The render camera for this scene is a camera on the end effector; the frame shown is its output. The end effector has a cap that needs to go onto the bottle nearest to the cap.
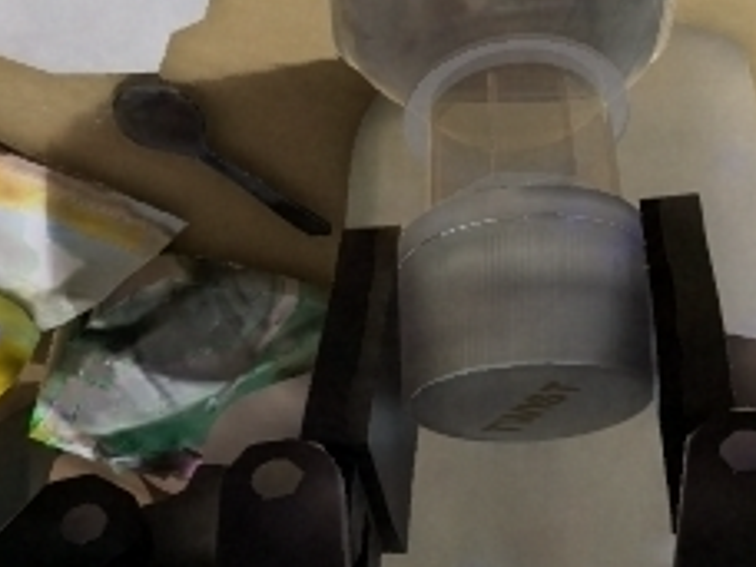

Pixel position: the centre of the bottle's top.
(523, 233)
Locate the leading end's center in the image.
(522, 246)
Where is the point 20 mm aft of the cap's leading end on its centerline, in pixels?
(532, 395)
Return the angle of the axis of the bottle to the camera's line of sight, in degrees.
53 degrees
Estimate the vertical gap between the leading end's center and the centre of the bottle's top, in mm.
4.7 mm
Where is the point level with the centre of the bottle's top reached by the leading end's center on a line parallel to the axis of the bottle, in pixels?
(520, 217)
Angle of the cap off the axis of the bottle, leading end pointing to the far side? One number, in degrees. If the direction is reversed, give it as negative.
-10
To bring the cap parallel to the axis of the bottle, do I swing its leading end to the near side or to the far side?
Far side
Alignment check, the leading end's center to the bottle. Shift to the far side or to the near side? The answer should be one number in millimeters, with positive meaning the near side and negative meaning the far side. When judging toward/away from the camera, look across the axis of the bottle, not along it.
-3.5
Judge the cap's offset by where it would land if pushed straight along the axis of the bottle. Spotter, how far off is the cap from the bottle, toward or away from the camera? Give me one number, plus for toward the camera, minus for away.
+3.5 mm
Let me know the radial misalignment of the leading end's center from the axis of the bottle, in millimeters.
3.5 mm
